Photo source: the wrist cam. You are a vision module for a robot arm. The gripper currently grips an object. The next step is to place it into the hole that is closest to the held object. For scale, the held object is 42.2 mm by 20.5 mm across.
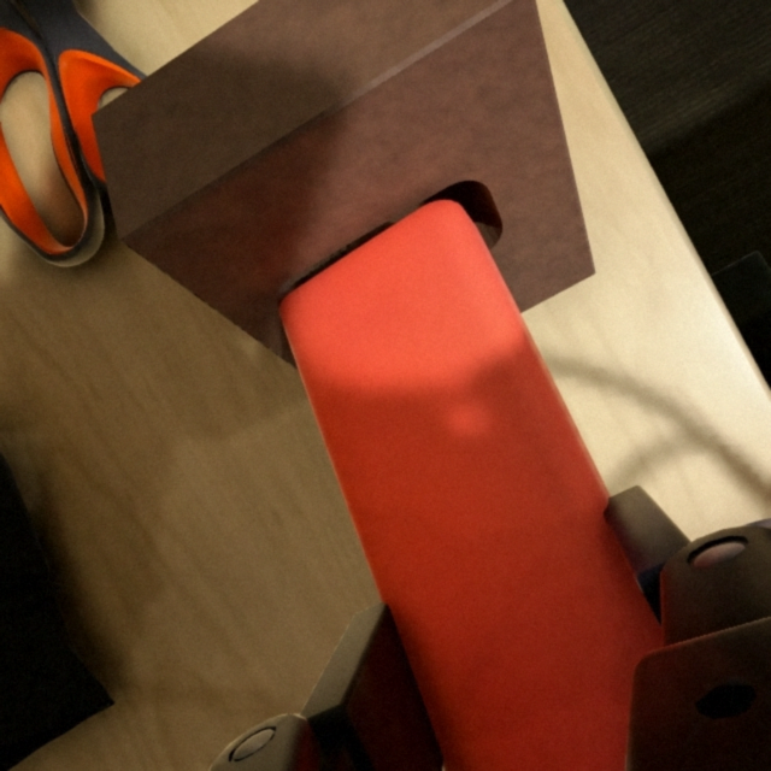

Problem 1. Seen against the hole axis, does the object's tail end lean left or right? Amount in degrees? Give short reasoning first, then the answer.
Leading end at (378, 272)
50 mm back along its center line: (472, 495)
If it were straight, that would be at (476, 494)
The difference has a component of 4.6 px left
At about 5.91 px/mm, that's 4.6 / 5.91 = 0.8 mm
Its tail end leans asin(0.8 / 50) = 1° that way, so its leading end points right
So: left, 1°
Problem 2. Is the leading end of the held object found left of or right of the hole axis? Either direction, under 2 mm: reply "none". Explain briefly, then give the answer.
Leading end at (378, 272), hole at (391, 265)
Gap along the axis ≈ 1.7 mm
Pushed straight in, it lands at (375, 266)
Its miss has a component of 15.1 px left
Scale that way ≈ 4.9 px/mm
Offset = 15.1 / 4.9 = 3.1 mm
So: left
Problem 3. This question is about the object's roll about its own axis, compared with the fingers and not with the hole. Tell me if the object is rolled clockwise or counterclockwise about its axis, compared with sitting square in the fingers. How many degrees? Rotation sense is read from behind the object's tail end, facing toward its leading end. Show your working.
Across its leading end, its midline runs from (295, 325) to (468, 215)
Square in the fingers, that would run from (288, 320) to (472, 222)
So it's rolled about 7° counterclockwise
So: counterclockwise, 7°
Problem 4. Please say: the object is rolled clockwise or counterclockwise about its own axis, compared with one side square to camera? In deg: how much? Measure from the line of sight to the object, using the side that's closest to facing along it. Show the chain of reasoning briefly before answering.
Across its leading end, its midline runs from (295, 325) to (468, 215)
Square to the camera, that would run from (282, 313) to (475, 230)
So it's rolled about 15° counterclockwise
So: counterclockwise, 15°
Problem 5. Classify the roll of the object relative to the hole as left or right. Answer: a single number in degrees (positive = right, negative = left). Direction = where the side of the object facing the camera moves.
-6
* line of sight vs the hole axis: 54°
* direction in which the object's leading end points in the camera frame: [-0.32, -0.83, 0.46]
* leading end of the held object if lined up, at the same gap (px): (394, 272)
